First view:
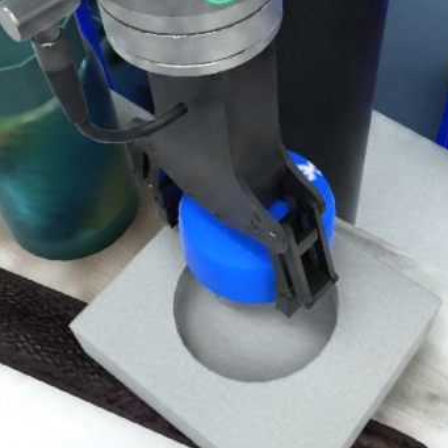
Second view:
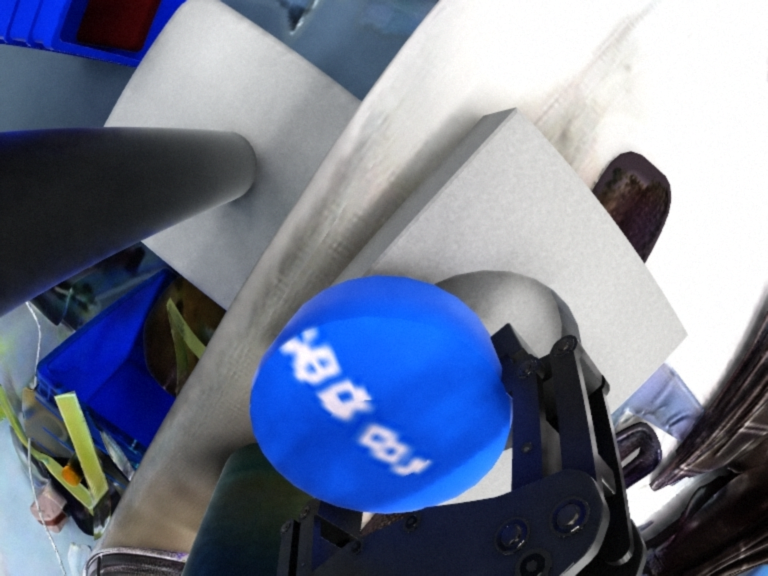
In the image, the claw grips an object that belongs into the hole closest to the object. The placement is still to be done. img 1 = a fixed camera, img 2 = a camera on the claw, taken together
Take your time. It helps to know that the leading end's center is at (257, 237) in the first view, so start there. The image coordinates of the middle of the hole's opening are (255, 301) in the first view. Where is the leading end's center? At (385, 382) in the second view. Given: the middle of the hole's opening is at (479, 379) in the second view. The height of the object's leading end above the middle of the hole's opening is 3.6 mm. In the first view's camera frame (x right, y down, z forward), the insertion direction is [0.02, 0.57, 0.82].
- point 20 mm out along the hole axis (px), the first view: (254, 282)
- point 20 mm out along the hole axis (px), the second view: (493, 415)
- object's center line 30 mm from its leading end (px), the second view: (378, 445)
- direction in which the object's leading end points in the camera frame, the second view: [0.06, -0.35, 0.93]
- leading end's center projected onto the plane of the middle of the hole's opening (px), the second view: (384, 376)
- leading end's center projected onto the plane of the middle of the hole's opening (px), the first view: (257, 240)
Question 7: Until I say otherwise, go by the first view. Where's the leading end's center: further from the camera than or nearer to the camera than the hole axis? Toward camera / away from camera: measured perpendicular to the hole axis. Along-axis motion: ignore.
further
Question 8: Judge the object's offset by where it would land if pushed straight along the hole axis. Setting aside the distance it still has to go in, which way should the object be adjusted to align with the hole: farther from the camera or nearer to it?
Nearer
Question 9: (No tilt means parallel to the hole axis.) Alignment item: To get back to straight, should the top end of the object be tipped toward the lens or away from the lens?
The top end should be tipped 4° toward the lens.
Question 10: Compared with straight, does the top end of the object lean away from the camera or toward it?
away
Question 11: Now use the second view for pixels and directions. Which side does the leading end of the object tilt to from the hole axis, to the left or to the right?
right
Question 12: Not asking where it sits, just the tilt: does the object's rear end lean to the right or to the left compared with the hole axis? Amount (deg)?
left, 4°
